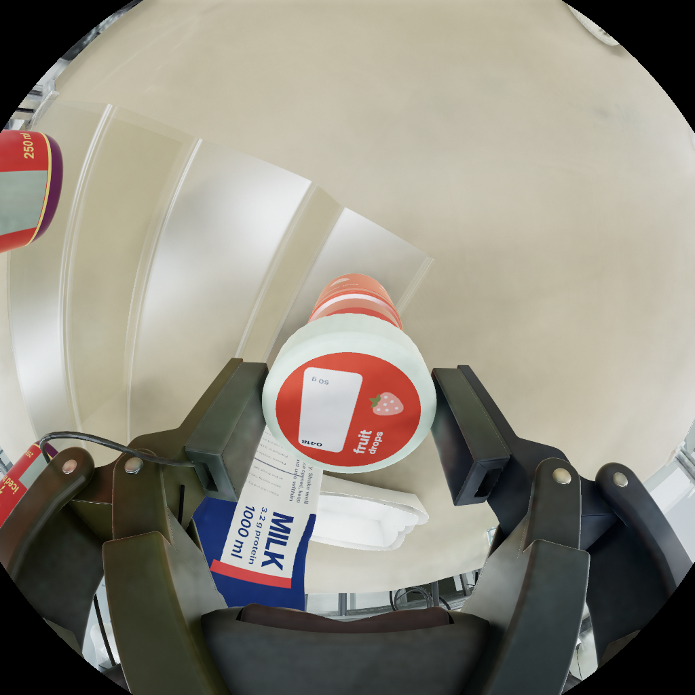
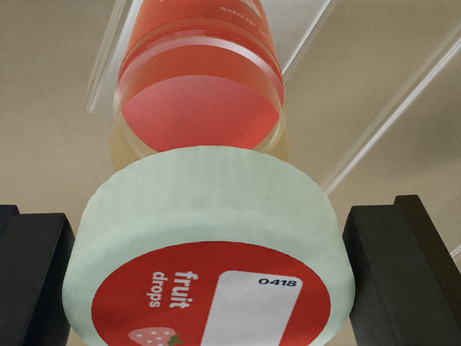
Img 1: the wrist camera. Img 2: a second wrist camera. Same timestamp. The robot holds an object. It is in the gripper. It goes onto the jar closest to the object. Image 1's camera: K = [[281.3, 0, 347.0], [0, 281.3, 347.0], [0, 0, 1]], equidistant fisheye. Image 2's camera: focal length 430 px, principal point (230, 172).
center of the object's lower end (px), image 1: (349, 387)
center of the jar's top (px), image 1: (355, 358)
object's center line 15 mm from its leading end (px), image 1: (348, 413)
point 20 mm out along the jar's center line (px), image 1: (356, 381)
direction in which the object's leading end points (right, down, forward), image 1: [0.02, -0.42, 0.91]
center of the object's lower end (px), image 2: (210, 245)
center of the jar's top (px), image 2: (200, 155)
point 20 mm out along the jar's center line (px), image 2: (198, 209)
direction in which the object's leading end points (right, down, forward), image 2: [-0.04, -0.64, 0.76]
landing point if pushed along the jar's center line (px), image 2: (211, 163)
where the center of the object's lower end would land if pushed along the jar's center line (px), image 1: (349, 352)
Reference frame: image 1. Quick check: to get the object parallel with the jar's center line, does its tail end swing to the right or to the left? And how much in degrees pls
right, 1 deg
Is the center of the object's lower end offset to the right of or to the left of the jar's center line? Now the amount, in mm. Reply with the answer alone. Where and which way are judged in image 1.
left, 3 mm
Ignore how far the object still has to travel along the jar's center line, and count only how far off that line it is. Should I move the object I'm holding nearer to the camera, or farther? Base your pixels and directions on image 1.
I should move it farther.
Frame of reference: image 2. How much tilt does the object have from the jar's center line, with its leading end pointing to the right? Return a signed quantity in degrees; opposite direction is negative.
-1
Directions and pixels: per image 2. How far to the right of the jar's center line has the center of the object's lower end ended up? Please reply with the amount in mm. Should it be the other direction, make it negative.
3
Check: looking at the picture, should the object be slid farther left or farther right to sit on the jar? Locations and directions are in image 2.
Farther left
